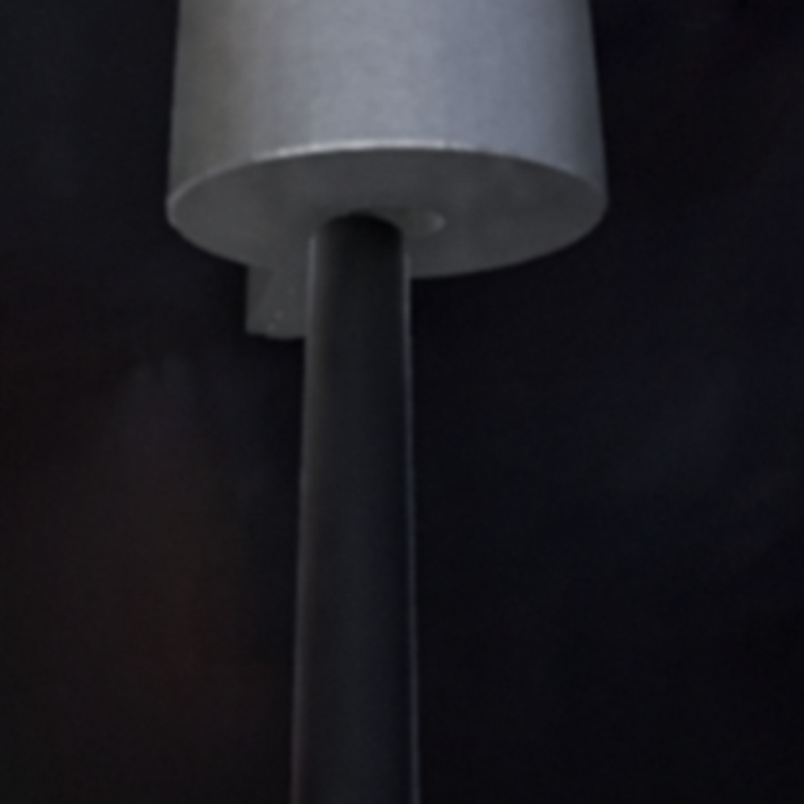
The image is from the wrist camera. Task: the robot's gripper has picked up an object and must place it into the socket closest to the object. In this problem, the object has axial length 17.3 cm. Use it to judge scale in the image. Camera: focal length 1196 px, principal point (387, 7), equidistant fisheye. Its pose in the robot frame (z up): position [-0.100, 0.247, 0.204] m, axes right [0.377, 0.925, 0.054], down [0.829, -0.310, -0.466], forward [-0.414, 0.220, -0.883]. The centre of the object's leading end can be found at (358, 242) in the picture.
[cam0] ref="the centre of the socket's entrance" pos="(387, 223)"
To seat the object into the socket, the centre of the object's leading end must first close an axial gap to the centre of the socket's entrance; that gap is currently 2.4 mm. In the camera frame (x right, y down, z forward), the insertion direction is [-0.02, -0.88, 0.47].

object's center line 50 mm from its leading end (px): (354, 615)
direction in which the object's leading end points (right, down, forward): [0.00, -0.68, 0.73]
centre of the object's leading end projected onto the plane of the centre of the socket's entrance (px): (358, 224)

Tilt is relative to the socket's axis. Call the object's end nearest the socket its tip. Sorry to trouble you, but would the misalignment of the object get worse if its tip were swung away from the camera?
Yes

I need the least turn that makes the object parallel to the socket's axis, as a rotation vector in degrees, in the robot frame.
[7, 18, 2]

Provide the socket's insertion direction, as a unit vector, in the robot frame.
[-0.93, 0.36, 0.00]

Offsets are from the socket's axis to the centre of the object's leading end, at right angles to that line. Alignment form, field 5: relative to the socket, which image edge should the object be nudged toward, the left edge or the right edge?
Right edge

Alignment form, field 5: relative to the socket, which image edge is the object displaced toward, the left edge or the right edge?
Left edge

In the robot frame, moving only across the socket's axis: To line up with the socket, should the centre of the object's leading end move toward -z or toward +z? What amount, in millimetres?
+z, 0.3 mm

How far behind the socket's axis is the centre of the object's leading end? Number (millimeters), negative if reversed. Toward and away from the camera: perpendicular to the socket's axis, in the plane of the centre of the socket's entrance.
0.2

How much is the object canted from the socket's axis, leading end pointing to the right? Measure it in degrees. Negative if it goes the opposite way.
0.9

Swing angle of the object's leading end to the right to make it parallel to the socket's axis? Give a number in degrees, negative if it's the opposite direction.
-0.9
